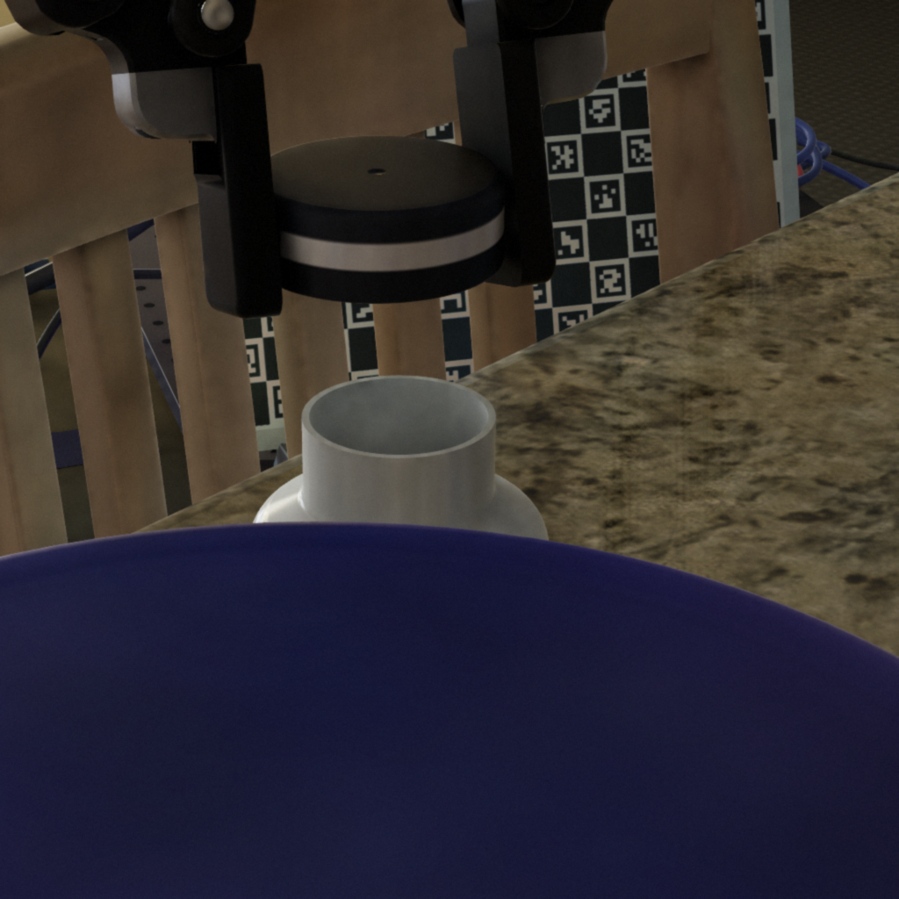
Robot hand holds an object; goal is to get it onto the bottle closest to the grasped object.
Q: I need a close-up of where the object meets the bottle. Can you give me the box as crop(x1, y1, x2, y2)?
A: crop(140, 50, 630, 540)
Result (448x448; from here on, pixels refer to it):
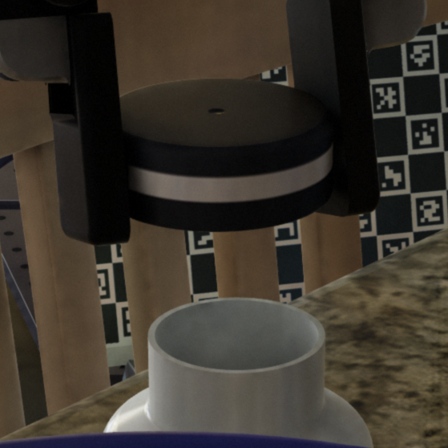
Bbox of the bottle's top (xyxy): [148, 297, 323, 372]
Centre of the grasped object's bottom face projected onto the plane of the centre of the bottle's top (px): (218, 331)
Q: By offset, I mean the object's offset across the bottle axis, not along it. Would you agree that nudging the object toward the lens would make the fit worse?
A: No
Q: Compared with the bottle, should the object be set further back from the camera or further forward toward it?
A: Further forward
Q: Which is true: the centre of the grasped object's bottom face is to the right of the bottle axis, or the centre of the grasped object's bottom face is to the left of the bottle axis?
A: Left
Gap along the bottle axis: 26.8 mm
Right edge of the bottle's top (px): (325, 333)
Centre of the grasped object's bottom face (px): (217, 191)
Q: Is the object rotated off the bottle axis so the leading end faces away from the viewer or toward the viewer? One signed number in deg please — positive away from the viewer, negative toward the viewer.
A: -1
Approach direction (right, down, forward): [-0.01, 0.90, 0.44]
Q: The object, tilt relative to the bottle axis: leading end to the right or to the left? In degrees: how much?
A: 0°
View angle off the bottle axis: 65°
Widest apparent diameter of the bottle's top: 175 px
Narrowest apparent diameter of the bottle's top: 74 px
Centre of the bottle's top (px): (236, 333)
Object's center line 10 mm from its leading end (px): (217, 135)
